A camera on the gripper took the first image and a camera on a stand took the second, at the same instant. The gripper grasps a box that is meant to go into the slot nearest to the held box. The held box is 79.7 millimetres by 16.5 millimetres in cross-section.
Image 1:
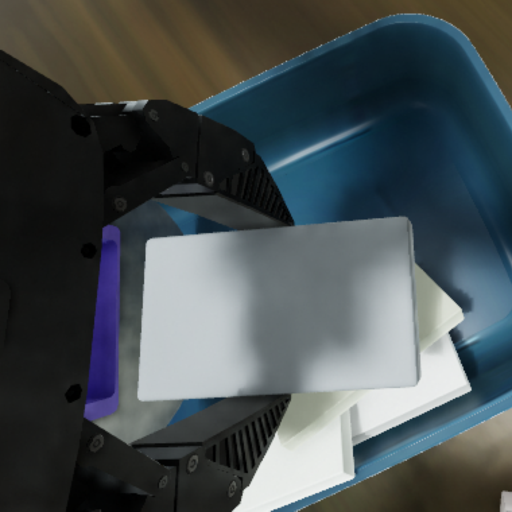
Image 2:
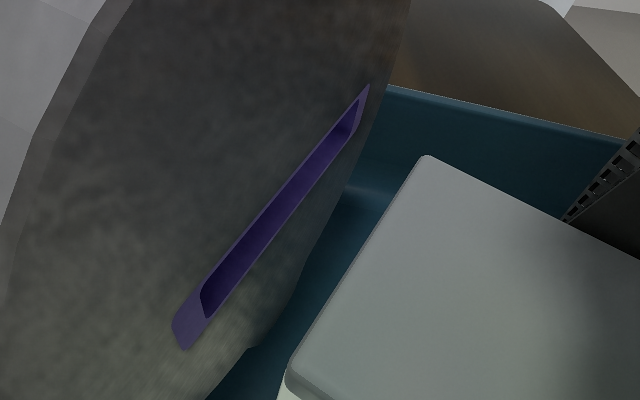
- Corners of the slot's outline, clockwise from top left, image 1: [83, 235], [117, 240], [115, 396], [78, 406]
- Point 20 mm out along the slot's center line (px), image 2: [358, 223]
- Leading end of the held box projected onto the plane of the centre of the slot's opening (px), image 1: [109, 322]
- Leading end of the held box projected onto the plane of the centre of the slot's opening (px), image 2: [289, 208]
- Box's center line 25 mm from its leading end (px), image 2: [446, 296]
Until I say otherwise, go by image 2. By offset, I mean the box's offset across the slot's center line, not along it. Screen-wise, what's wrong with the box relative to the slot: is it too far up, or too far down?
It's too far down on the screen.
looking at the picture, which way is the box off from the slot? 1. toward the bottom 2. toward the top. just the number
1
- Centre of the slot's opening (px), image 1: [99, 316]
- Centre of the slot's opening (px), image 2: [296, 190]
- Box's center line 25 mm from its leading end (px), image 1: [199, 313]
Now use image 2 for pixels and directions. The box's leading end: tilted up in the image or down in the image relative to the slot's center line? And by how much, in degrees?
3° up
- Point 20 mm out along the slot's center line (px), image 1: [136, 312]
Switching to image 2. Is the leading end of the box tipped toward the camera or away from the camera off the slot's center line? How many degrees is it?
2° away
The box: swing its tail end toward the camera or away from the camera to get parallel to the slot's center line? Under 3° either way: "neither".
neither
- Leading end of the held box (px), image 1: [153, 316]
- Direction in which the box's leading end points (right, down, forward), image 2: [-0.85, -0.48, 0.23]
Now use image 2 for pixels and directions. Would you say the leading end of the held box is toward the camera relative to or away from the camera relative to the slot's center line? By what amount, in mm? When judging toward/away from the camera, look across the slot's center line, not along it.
2.5 mm away
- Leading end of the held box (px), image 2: [363, 248]
